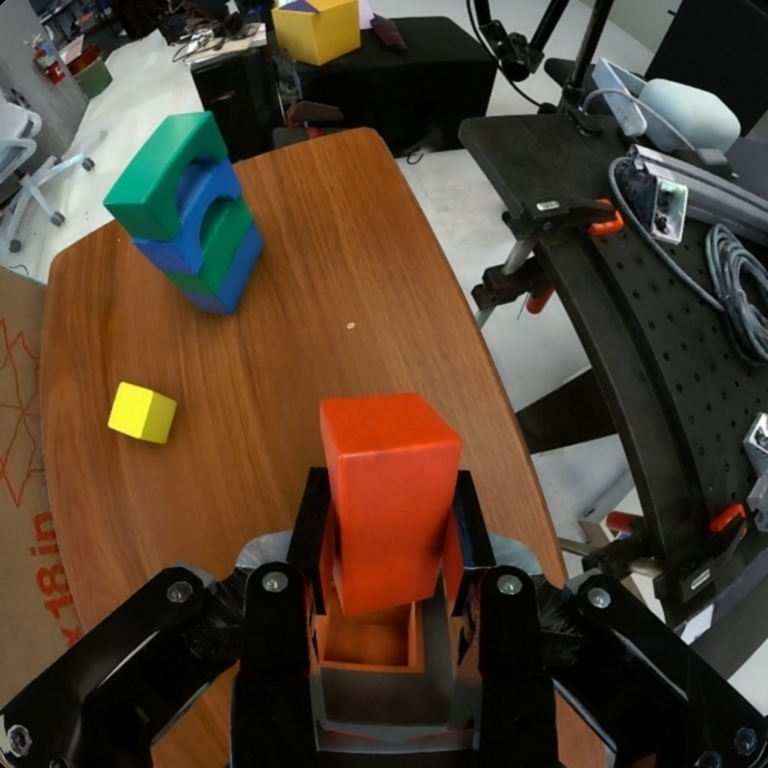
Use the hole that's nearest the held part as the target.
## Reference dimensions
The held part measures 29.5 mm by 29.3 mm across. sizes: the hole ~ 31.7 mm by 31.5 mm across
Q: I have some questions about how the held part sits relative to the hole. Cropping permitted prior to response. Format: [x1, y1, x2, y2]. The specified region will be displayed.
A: [170, 378, 560, 768]
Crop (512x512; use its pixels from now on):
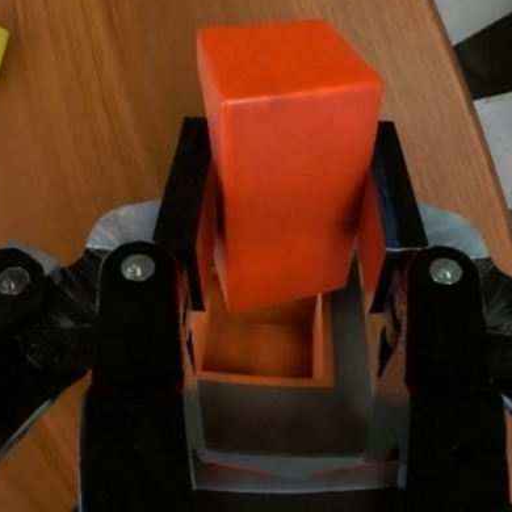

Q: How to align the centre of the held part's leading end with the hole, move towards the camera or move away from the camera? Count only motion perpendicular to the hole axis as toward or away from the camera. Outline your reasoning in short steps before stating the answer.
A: Leading end at [272, 258], hole at [258, 323]
Gap along the axis ≈ 10.4 mm
Pushed straight in, it lands at [271, 282]
Its miss has a component of 40.9 px away from the camera
Scale that way ≈ 2.96 px/mm
Offset = 40.9 / 2.96 = 13.8 mm
Answer: towards

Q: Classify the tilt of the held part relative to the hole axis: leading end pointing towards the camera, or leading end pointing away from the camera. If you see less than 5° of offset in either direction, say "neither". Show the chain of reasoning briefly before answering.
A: Leading end at [272, 258]
50 mm back along its center line: [280, 96]
If it were straight, that would be at [281, 93]
The difference has a component of 2.8 px towards the camera
At about 2.51 px/mm, that's 2.8 / 2.51 = 1.1 mm
Its back end leans asin(1.1 / 50) = 1° that way, so its leading end points away from the camera
Answer: neither

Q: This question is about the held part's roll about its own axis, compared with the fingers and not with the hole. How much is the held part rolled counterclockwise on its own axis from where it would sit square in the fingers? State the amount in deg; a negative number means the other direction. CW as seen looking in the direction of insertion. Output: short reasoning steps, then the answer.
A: Across its leading end, its midline runs from [216, 268] to [325, 247]
Square in the fingers, that would run from [215, 256] to [329, 259]
So it's rolled about 17° counterclockwise
Answer: 17

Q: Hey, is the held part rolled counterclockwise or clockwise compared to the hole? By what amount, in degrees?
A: 19° counterclockwise

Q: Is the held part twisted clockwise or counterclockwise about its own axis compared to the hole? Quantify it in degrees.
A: 19° counterclockwise

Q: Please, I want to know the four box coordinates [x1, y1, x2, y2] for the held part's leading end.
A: [205, 211, 347, 314]

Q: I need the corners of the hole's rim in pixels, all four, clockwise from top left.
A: [205, 271], [320, 279], [323, 379], [186, 368]

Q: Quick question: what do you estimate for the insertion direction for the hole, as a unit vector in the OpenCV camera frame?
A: [-0.04, 0.94, 0.34]
